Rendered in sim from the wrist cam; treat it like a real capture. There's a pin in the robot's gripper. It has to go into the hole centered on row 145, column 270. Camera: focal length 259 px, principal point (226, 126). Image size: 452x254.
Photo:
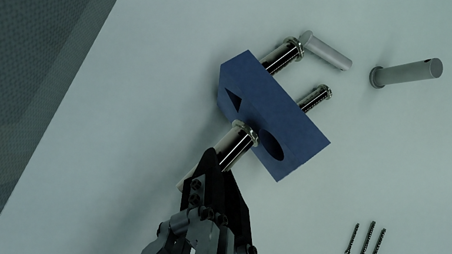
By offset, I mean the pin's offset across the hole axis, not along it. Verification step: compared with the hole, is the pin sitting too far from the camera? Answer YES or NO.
YES

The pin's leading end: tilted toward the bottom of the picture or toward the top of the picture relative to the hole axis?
up

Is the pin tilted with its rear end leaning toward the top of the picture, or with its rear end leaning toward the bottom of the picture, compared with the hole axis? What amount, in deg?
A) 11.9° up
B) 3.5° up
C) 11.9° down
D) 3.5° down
C

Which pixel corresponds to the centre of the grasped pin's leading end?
(247, 131)

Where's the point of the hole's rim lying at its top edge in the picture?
(259, 129)

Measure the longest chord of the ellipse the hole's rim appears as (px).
38

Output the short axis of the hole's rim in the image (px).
14

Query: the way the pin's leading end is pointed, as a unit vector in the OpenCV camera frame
[0.68, -0.68, 0.26]

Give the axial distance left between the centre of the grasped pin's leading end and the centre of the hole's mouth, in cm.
0.6

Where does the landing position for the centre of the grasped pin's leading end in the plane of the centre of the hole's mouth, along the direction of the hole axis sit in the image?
(253, 127)

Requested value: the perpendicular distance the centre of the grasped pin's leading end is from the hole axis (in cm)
2.0
